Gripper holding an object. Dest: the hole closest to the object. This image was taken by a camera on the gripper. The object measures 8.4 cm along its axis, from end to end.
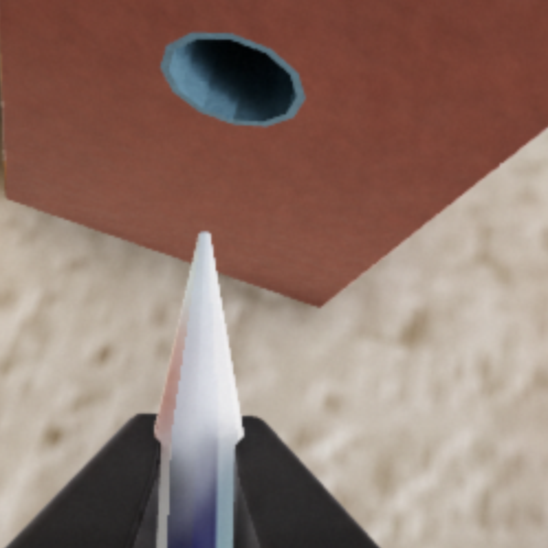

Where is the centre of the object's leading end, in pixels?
(204, 233)
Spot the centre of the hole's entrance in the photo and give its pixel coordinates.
(232, 82)
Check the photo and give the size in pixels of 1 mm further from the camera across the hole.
6.0
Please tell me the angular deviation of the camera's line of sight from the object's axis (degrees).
72°
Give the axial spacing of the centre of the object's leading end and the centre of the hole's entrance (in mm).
15.4 mm
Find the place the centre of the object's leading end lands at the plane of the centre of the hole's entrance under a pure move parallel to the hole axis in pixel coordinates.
(247, 96)
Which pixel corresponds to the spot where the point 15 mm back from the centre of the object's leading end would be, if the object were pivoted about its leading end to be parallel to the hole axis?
(154, 392)
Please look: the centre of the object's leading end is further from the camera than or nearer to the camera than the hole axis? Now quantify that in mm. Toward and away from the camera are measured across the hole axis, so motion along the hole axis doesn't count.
further, 1.4 mm
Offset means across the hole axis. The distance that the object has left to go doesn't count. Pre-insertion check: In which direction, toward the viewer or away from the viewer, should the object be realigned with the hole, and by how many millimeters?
Toward the viewer, 1.4 mm
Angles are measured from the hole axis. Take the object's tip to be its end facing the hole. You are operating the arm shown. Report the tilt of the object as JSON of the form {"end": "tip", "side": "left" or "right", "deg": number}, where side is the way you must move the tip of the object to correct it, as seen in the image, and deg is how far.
{"end": "tip", "side": "right", "deg": 15}
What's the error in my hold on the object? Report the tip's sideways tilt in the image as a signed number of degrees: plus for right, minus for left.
-15°
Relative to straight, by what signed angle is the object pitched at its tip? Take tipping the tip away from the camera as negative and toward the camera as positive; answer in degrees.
+5°
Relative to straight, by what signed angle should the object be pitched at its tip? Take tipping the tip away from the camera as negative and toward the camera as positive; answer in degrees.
-5°
